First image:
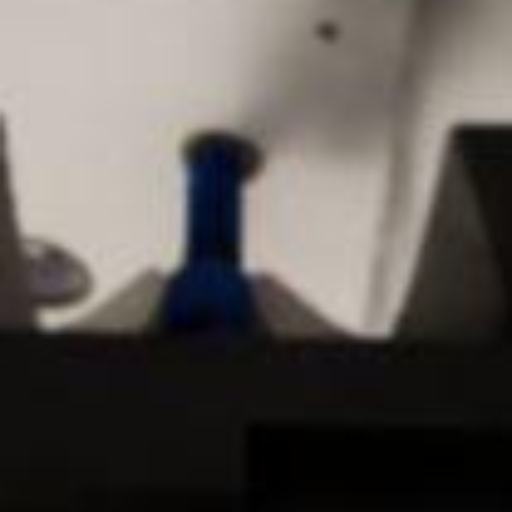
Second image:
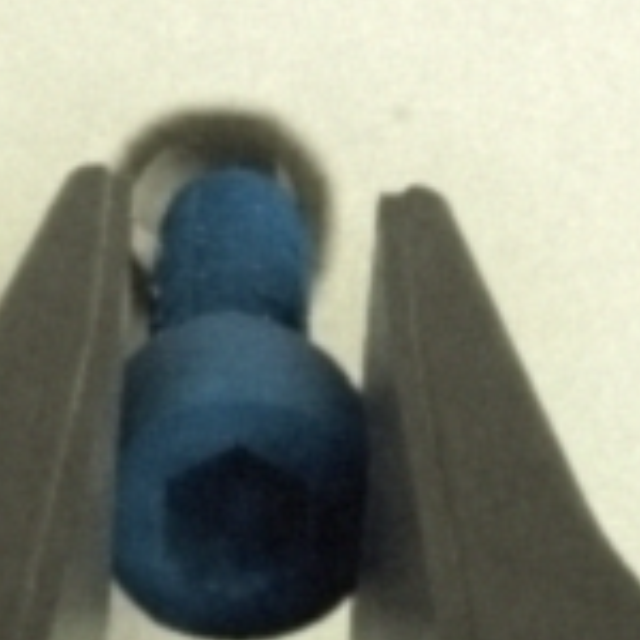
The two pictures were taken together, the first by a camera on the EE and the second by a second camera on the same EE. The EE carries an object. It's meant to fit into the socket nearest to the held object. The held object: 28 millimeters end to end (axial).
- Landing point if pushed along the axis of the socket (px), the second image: (230, 229)
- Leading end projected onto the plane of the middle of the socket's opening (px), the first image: (216, 157)
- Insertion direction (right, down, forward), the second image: [-0.14, -0.32, 0.94]
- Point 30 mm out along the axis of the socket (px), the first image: (189, 373)
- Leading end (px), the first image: (215, 166)
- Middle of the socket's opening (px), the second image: (216, 224)
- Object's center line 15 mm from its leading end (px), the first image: (211, 256)
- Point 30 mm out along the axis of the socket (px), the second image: (293, 437)

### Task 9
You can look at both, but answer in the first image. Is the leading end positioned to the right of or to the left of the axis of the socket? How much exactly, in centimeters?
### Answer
0.08 cm left

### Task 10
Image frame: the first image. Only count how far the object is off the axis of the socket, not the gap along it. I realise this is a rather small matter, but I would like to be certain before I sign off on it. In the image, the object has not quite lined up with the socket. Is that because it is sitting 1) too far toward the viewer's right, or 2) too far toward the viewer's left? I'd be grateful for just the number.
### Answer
2

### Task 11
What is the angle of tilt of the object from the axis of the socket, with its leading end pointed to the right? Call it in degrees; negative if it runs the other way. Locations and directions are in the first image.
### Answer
-5

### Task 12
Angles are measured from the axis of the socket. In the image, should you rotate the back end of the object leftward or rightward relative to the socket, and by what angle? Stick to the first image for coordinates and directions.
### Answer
Leftward, 5°
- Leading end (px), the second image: (233, 239)
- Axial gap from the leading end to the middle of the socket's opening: 0.16 cm
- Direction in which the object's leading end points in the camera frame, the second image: [-0.02, -0.46, 0.89]
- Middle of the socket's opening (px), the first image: (221, 158)
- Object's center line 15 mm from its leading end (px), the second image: (234, 382)

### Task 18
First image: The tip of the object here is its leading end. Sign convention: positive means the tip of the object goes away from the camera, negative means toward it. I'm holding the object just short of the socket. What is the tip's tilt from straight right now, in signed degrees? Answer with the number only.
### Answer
9

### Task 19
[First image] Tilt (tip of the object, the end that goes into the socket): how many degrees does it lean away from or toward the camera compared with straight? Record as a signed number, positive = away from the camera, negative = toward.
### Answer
9°

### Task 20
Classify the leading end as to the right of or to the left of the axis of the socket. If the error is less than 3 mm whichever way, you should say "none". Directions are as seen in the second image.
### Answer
none
